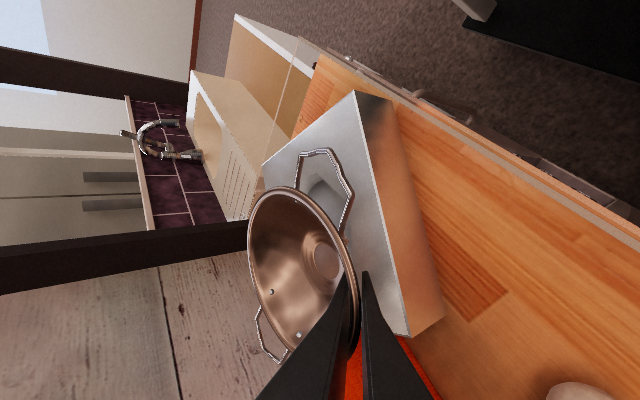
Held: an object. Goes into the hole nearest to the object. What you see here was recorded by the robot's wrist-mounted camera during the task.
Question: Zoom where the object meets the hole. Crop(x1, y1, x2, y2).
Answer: crop(220, 100, 520, 400)
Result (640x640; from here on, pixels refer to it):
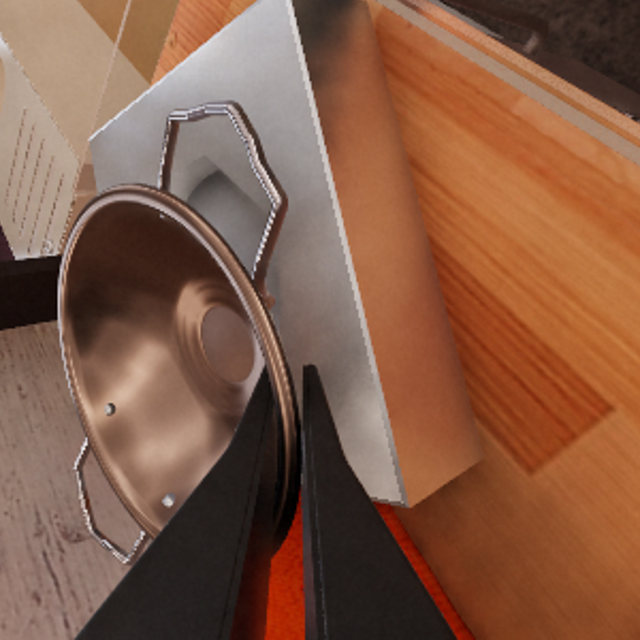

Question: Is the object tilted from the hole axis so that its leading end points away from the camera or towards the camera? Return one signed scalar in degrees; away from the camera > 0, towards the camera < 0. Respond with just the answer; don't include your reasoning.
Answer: 0

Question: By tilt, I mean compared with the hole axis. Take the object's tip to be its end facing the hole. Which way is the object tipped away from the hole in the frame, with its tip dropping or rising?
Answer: rising

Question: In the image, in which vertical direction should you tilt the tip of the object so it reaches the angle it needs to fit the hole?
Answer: Down

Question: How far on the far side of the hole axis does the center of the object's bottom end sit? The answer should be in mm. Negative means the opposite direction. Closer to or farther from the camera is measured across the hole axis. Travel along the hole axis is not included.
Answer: -32.2

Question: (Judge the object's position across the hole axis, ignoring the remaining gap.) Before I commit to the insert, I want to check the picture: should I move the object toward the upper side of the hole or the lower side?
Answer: Move it toward the upper side in the picture.
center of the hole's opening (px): (195, 286)
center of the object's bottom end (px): (229, 343)
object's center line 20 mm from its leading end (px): (175, 365)
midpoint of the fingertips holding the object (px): (293, 384)
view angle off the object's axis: 53°
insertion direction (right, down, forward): [0.78, -0.06, 0.62]
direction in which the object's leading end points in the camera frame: [0.76, -0.15, 0.64]
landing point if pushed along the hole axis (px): (266, 333)
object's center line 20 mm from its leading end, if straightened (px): (173, 358)
